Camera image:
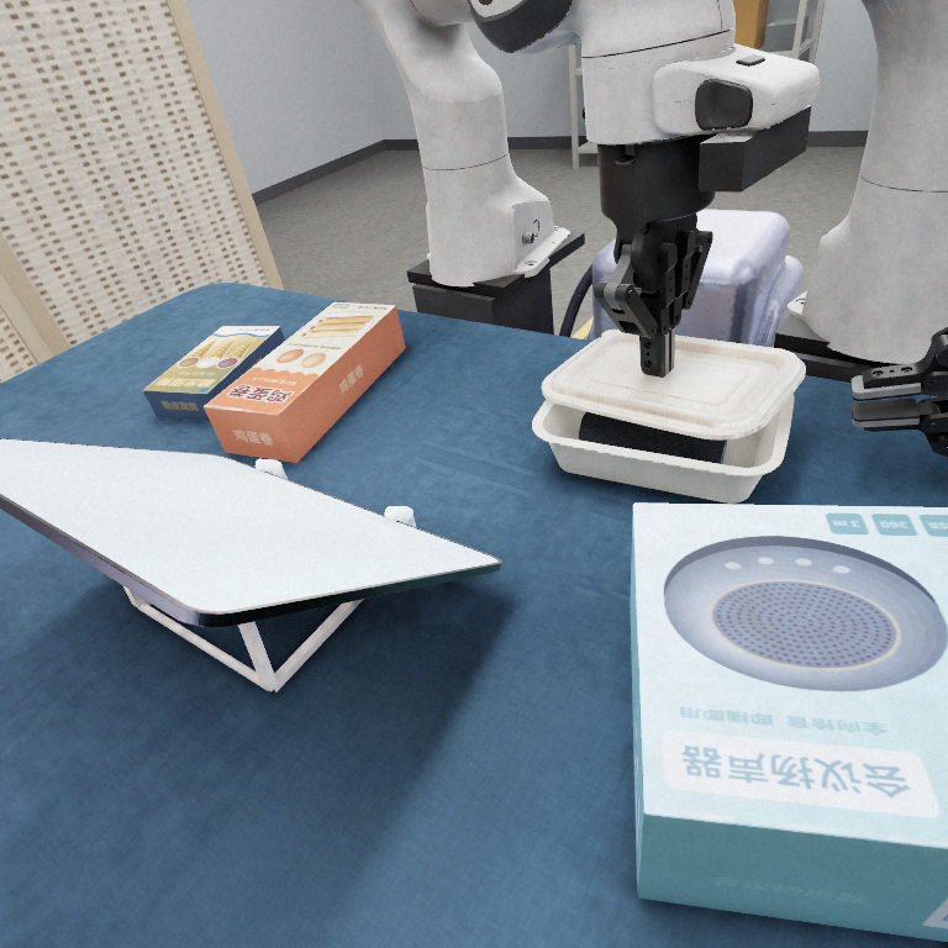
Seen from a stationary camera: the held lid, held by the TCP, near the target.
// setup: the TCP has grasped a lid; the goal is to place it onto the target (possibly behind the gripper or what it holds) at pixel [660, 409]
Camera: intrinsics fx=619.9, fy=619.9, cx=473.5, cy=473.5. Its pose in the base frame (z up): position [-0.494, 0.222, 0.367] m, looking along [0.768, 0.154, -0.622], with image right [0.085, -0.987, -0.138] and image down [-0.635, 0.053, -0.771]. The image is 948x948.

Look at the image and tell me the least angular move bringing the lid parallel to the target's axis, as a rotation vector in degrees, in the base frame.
[5, -3, 0]
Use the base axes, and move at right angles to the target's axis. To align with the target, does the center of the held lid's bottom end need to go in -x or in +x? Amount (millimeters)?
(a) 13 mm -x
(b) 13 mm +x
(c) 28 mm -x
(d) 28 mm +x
c
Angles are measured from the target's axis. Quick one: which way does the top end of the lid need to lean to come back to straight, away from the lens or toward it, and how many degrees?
Toward the lens, 2°
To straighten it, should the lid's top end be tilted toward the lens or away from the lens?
Toward the lens, 2 degrees.
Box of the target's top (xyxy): [534, 361, 794, 473]
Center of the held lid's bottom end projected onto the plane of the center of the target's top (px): [664, 389]
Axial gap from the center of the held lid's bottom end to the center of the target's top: 10 mm
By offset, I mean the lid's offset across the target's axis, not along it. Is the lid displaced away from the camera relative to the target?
Yes
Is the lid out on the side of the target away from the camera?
Yes
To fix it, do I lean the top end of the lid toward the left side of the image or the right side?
Right side
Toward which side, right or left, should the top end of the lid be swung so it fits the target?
right
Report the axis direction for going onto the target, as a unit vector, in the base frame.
[0.00, 0.00, -1.00]
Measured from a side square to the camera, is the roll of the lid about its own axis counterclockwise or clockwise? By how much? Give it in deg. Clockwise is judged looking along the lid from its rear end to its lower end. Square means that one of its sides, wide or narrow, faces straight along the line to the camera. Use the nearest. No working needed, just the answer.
Clockwise, 30 degrees
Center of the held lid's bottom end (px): [665, 379]
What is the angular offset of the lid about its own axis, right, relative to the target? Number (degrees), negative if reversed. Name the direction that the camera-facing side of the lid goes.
-15
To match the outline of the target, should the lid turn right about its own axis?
Yes
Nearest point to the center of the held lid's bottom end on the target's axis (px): [660, 398]
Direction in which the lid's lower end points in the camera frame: [0.21, 0.80, 0.57]
